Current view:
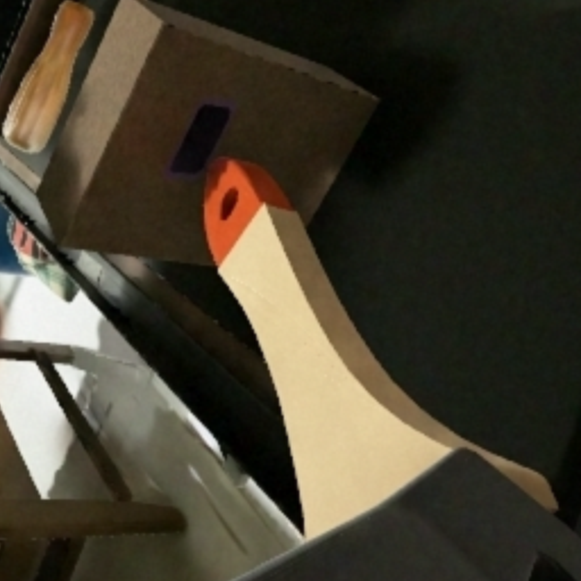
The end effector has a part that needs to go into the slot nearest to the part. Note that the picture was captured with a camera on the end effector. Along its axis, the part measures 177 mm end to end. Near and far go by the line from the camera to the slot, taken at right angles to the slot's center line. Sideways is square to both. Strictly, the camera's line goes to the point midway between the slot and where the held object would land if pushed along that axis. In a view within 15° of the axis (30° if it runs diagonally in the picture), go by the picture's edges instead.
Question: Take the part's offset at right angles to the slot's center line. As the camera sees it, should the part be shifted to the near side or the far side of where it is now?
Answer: the near side

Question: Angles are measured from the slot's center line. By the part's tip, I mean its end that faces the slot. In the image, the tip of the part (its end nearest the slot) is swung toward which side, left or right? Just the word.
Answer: right

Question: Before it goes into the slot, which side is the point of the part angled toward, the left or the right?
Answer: It's angled toward the right.

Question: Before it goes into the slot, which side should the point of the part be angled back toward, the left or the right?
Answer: It should be angled back toward the left.

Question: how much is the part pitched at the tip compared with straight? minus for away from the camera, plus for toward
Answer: -12°

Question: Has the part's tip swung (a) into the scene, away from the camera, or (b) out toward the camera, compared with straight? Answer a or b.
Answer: a
